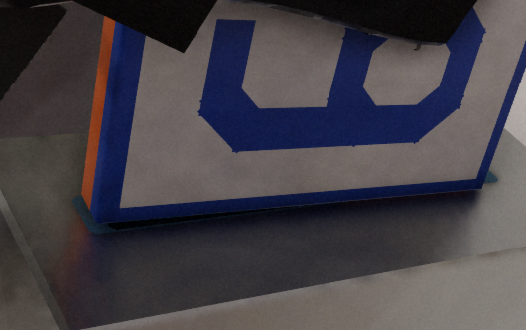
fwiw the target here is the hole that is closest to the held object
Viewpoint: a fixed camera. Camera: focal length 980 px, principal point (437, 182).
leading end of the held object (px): (304, 193)
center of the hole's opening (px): (312, 188)
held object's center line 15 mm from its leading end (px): (325, 113)
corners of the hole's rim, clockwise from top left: (91, 196), (461, 157), (487, 181), (111, 230)
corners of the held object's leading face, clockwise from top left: (79, 195), (460, 167), (484, 191), (95, 227)
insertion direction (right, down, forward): [-0.28, 0.83, 0.49]
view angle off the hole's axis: 58.5°
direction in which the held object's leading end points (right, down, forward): [-0.28, 0.83, 0.48]
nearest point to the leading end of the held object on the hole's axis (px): (312, 186)
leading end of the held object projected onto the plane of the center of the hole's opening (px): (304, 194)
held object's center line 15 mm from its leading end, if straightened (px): (324, 114)
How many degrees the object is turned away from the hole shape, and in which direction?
2.4° clockwise
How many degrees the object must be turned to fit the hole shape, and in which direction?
2.4° counterclockwise
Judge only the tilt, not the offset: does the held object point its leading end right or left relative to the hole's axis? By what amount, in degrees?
0.3° left
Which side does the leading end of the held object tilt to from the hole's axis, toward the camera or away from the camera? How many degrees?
0.5° toward
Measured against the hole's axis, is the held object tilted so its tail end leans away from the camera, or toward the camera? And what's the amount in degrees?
0.5° away
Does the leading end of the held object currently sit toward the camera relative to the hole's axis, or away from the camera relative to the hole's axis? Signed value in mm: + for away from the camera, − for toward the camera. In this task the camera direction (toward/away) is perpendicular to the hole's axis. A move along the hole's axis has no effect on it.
-3
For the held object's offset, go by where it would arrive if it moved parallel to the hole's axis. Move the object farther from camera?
Yes
